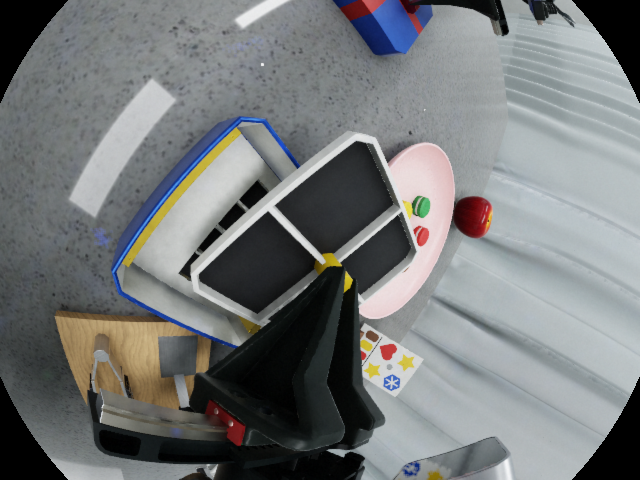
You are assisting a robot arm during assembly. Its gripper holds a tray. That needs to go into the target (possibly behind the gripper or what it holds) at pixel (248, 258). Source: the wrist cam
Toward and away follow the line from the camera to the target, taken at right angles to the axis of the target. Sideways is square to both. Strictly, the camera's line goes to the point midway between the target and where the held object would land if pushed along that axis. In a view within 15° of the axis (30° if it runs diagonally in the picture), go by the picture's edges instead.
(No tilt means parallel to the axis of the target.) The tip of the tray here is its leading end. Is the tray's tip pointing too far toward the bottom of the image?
No

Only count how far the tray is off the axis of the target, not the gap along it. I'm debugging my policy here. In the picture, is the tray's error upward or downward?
Upward

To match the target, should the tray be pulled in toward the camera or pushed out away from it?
Pulled in

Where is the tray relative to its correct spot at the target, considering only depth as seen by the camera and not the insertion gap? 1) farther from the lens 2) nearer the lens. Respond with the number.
1
